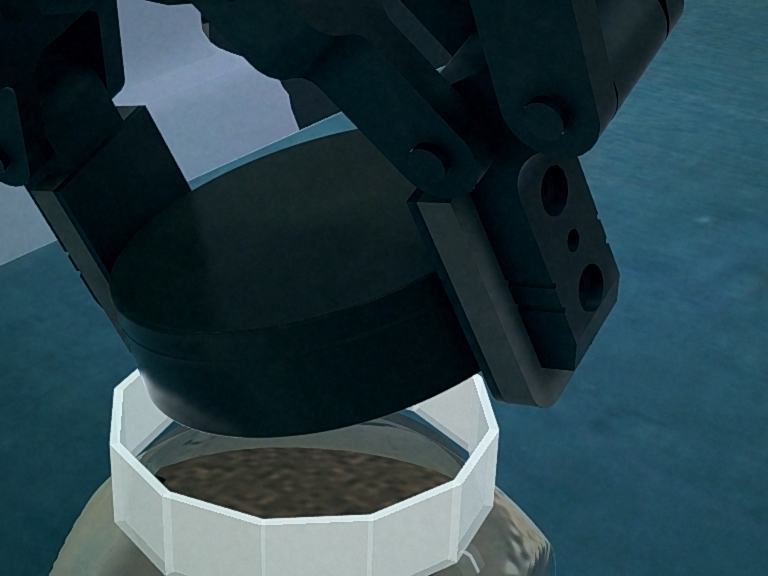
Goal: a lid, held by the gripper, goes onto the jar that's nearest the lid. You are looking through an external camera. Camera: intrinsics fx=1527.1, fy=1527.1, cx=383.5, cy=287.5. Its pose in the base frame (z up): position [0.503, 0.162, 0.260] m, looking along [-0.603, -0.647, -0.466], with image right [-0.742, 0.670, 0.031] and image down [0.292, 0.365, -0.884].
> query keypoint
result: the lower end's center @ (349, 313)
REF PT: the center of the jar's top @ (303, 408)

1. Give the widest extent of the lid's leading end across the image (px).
432
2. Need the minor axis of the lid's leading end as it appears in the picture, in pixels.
194
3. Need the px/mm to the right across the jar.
6.7
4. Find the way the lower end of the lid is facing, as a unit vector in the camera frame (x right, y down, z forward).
[0.27, 0.86, 0.44]
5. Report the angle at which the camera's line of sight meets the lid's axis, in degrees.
63
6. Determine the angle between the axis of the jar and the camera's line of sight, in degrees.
58
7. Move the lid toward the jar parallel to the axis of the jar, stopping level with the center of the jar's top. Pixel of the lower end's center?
(348, 377)
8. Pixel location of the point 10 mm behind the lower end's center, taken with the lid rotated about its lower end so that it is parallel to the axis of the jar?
(351, 255)
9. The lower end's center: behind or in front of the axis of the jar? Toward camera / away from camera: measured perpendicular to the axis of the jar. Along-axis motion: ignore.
Behind
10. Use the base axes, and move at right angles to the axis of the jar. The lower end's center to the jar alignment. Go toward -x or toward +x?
+x
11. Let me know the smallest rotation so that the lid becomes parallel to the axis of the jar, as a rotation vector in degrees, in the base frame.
[-12, -12, 0]
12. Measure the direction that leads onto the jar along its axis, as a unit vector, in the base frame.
[0.00, 0.00, -1.00]
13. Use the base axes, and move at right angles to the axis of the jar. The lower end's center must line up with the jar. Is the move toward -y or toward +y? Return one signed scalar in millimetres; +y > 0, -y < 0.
2.5
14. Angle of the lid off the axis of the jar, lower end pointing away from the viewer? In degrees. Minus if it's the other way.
-1
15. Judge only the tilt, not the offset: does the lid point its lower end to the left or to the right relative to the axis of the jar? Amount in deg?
17° right
